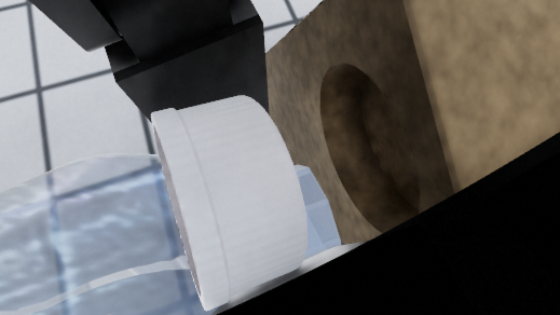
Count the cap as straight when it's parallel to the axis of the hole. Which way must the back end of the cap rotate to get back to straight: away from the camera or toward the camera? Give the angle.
Away from the camera, 8°
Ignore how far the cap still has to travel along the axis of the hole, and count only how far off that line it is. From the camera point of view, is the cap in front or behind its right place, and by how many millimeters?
Behind, 1.9 mm
